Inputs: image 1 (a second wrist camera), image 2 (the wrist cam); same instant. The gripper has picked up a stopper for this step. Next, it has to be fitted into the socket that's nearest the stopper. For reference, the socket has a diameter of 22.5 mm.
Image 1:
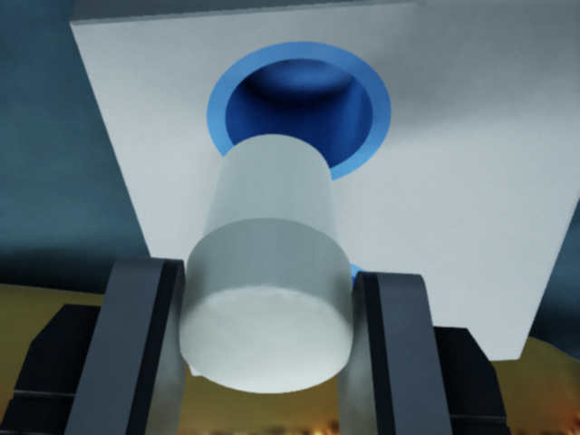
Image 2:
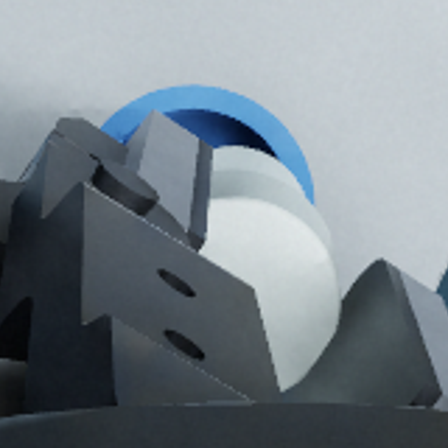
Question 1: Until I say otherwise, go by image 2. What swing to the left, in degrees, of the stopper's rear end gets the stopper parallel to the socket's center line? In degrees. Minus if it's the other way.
0
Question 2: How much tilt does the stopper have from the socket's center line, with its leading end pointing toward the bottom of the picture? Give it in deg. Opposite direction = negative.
-4
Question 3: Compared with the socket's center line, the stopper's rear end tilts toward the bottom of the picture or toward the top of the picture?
down
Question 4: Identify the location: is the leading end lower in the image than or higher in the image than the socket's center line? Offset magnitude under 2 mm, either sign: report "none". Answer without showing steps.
none
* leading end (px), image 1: (274, 176)
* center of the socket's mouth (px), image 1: (299, 121)
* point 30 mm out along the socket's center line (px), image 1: (306, 278)
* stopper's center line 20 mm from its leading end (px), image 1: (268, 280)
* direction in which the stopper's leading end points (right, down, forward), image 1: [0.02, -0.69, 0.72]
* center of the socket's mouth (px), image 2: (193, 205)
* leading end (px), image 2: (233, 217)
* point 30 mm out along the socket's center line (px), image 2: (185, 262)
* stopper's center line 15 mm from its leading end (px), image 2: (233, 256)
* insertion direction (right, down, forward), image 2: [0.01, -0.12, 0.99]
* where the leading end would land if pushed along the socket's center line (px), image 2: (233, 201)
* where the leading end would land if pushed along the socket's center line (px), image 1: (274, 135)
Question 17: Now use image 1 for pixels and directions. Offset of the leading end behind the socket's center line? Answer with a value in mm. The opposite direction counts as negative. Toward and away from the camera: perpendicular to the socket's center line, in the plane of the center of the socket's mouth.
+2.6
